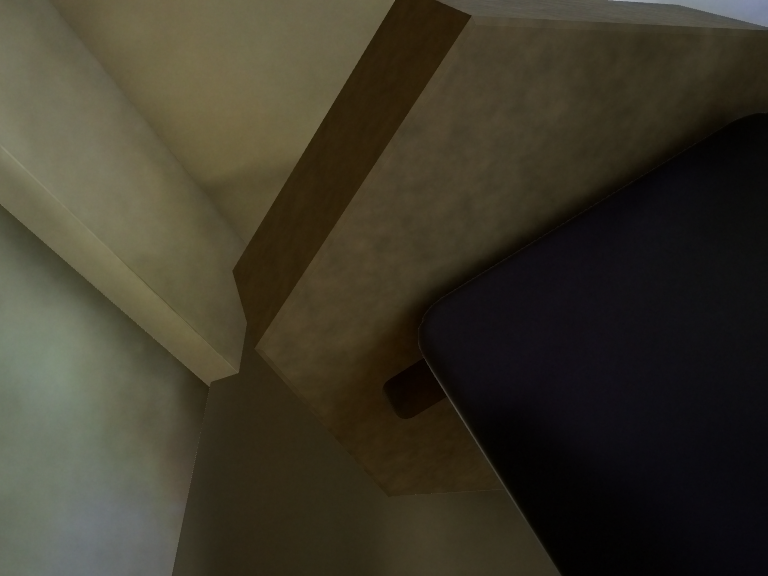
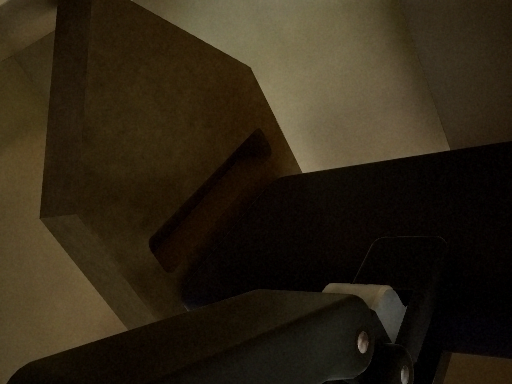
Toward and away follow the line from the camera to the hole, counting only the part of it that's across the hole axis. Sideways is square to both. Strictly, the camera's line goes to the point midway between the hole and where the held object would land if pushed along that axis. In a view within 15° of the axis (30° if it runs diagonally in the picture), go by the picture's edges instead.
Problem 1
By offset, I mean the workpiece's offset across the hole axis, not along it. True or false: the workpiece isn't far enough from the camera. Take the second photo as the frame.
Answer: False

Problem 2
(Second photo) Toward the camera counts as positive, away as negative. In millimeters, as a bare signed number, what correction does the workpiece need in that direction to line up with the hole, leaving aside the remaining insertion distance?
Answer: 4

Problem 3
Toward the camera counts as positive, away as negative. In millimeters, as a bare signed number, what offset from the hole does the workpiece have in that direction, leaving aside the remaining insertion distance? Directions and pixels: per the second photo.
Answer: -4

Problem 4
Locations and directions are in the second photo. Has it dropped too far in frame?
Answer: Yes

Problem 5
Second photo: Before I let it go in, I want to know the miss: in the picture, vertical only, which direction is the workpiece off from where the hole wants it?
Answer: Down

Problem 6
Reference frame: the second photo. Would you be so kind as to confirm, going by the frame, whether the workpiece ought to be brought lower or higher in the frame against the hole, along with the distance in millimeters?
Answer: Higher, 22 mm
